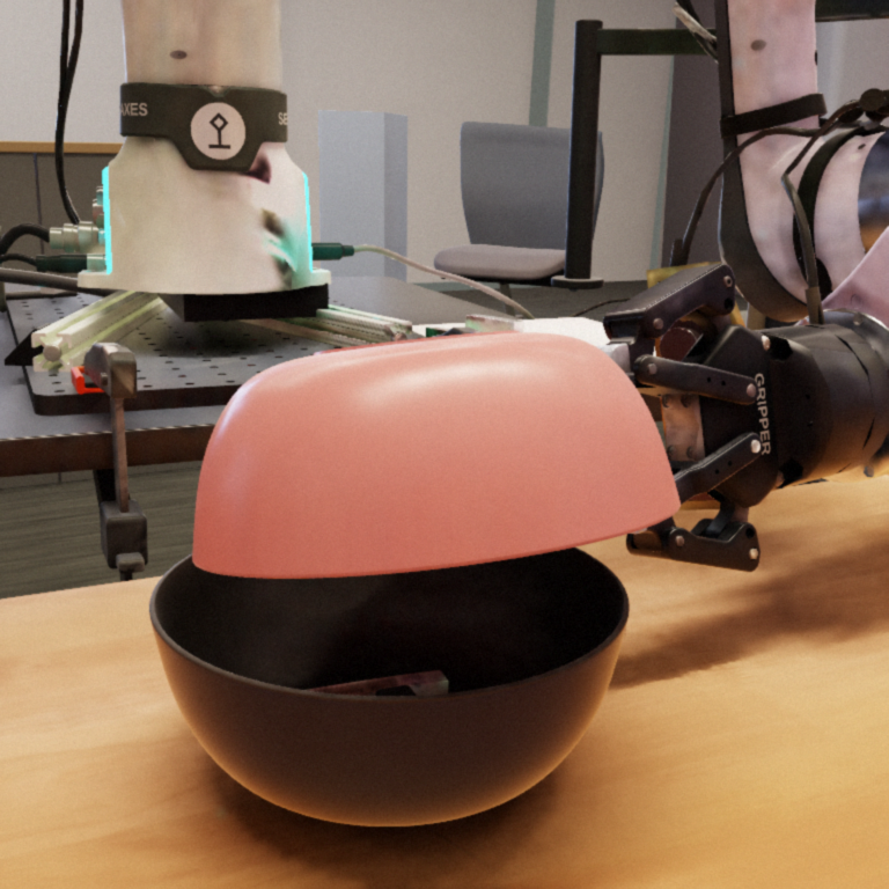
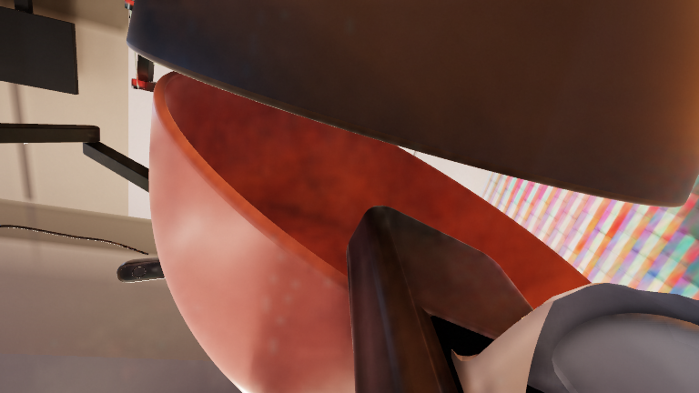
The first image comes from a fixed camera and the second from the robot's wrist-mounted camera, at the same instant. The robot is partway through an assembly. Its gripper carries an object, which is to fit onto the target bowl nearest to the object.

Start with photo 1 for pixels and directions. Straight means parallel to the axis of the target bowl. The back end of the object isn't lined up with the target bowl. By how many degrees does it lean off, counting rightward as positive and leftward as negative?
-7°
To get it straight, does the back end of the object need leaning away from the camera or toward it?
Toward the camera
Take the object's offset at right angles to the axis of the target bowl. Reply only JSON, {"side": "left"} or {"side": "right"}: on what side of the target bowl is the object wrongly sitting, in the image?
{"side": "right"}
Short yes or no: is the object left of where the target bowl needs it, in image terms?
No
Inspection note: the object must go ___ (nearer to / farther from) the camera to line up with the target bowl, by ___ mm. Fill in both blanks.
Farther from, 2.5 mm
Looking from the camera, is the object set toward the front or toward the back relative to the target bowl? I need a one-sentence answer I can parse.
It is set toward the front.
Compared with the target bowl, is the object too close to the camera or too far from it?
Too close
